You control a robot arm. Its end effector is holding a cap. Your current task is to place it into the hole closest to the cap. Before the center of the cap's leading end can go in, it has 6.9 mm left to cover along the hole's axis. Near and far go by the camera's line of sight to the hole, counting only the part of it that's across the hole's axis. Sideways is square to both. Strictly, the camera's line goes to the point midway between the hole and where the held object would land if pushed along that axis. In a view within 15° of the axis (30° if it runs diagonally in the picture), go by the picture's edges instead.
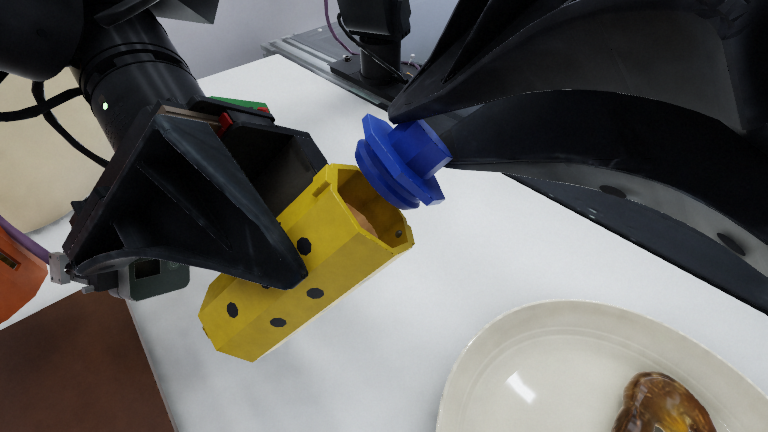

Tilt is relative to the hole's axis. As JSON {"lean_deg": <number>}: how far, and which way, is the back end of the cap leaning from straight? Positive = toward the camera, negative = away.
{"lean_deg": -2.2}
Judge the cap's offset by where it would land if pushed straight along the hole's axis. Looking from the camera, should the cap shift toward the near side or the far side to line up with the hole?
Near side
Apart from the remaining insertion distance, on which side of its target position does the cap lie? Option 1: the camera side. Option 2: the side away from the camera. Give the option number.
2
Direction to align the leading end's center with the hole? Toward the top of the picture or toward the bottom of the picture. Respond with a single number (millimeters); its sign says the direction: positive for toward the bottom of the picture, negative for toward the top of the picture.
+6.2
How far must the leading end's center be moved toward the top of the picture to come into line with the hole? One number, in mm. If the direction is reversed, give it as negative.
-6.2
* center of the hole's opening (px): (373,206)
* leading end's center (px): (382,179)
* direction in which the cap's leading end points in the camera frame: [-0.72, 0.60, 0.36]
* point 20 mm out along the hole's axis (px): (408,176)
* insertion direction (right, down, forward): [-0.71, 0.59, 0.39]
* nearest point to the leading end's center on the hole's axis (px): (385,196)
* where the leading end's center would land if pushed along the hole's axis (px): (372,189)
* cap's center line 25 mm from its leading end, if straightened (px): (425,141)
